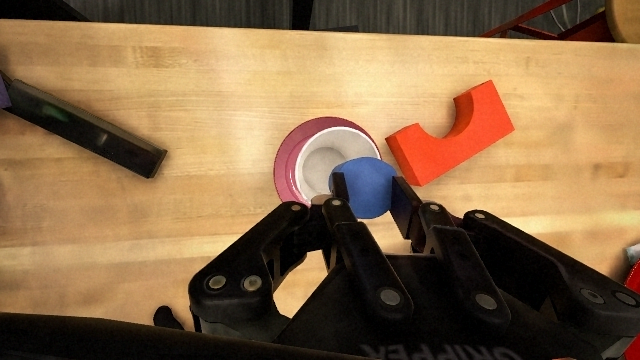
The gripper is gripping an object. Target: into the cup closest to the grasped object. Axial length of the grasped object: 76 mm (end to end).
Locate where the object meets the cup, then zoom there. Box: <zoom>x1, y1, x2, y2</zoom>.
<zoom>260, 110, 430, 280</zoom>
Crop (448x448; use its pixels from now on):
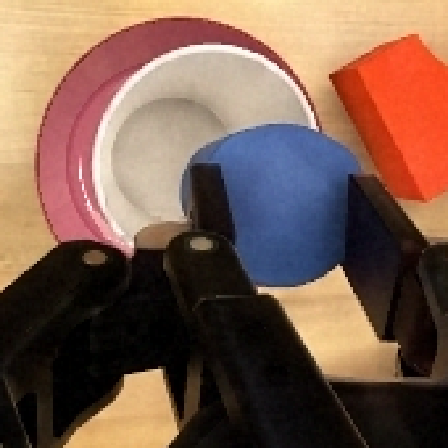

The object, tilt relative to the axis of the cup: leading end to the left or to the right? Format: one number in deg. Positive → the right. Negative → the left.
5

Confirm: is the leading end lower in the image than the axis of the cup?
yes

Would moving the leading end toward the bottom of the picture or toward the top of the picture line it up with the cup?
up

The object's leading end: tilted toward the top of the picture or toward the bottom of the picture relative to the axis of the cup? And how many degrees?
1 deg down

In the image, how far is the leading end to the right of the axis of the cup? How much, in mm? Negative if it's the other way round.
10

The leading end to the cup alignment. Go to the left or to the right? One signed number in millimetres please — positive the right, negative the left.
-10

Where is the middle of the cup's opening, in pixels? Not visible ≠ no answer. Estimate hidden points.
(208, 159)

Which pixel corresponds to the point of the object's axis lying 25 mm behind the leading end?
(251, 195)

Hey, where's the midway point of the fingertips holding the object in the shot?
(277, 203)

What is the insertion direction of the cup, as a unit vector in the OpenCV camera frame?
[-0.13, -0.04, 0.99]

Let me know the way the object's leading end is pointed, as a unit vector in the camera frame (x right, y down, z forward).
[-0.04, -0.03, 1.00]

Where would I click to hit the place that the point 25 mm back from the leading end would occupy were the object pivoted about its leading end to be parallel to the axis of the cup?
(259, 197)

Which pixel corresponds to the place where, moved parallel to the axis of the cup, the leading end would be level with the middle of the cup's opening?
(235, 191)
